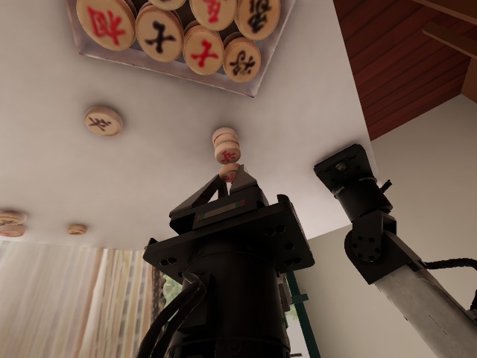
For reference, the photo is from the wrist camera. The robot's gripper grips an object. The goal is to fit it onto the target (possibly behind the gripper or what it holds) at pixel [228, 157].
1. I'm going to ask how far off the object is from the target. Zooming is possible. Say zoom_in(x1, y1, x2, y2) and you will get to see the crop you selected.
zoom_in(180, 120, 280, 220)
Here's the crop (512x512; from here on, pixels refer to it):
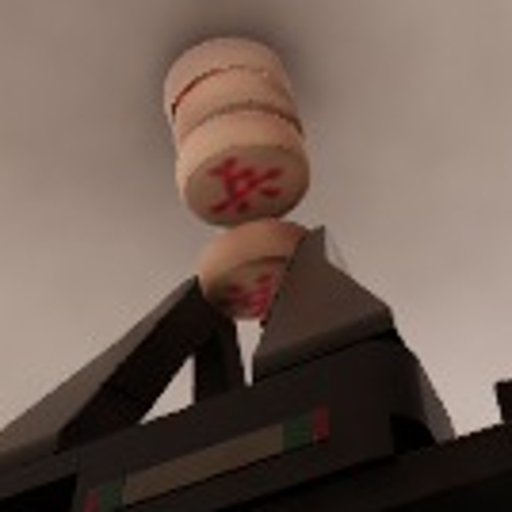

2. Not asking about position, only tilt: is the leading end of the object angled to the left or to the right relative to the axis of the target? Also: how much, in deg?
0°

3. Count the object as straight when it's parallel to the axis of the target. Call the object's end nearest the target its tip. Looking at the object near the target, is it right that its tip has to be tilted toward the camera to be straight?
No

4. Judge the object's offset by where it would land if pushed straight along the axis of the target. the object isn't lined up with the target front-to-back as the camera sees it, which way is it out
back, away from the camera

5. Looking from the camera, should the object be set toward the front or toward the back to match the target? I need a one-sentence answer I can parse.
It should be set toward the front.

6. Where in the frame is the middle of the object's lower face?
[258, 251]

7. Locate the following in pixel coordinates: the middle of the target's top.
[247, 190]

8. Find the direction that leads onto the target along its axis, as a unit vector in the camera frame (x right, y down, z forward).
[-0.18, -0.80, 0.56]

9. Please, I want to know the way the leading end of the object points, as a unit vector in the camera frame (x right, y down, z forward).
[-0.19, -0.85, 0.49]

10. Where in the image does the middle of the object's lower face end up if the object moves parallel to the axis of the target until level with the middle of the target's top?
[256, 243]

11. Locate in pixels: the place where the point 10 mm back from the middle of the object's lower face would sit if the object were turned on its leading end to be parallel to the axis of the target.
[266, 289]
